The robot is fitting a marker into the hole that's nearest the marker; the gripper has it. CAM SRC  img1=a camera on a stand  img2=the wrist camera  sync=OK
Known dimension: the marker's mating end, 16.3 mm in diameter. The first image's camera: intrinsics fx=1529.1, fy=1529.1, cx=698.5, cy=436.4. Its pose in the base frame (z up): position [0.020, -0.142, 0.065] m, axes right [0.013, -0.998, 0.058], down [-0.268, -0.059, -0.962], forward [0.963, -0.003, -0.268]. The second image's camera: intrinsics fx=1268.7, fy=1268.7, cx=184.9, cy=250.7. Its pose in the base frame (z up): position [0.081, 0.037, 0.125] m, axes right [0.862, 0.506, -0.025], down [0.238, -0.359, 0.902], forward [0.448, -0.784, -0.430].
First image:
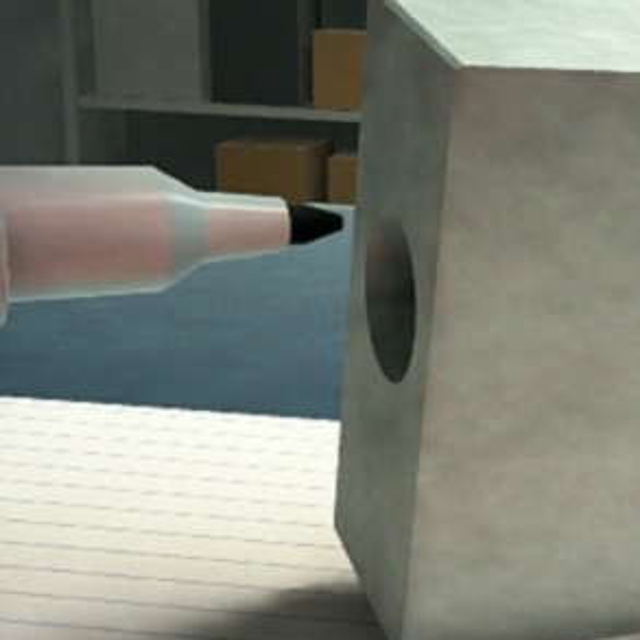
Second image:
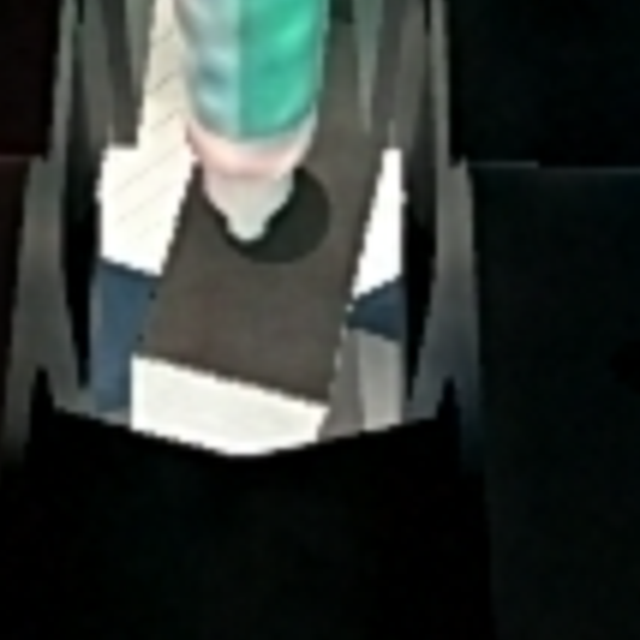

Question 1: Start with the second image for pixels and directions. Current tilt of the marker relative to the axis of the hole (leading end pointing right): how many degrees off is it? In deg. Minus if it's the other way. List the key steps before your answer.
Leading end at [247, 241]
50 mm back along its center line: [250, 42]
If it were straight, that would be at [282, 48]
The difference has a component of 33.2 px left
At about 8.85 px/mm, that's 33.2 / 8.85 = 3.8 mm
Its rear end leans asin(3.8 / 50) = 4° that way, so its leading end points right
So: +4
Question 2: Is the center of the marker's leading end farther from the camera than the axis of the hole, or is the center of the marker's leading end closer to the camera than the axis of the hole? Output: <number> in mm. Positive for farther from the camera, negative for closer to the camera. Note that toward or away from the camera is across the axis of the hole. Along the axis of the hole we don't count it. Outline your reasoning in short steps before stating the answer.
The second image: leading end at [247, 241], hole at [273, 210]
The first image: leading end at [341, 222], hole at [389, 296]
Let g be the gap along the axis, d the offset away from the second image's camera, and s the offset to the right in the second image
s ≈ -2.9 mm
In the second image it looks -5.2 mm out along the axis: 0.47 g + 0.88 d + 0.01 s = -5.2
In the first image it looks 4.3 mm out along the axis: 0.96 g + 0.1 d + 0.26 s = 4.3
Solving: g = 6.2 mm, d = -9.2 mm
So: -9.2
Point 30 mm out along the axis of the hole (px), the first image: [85, 306]
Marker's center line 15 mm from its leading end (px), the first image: [187, 227]
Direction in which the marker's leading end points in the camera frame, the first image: [0.85, -0.11, 0.52]
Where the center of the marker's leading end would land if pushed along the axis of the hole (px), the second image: [244, 259]
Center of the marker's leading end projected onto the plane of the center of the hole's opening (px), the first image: [402, 221]
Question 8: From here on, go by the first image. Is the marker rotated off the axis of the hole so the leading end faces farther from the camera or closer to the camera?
Farther
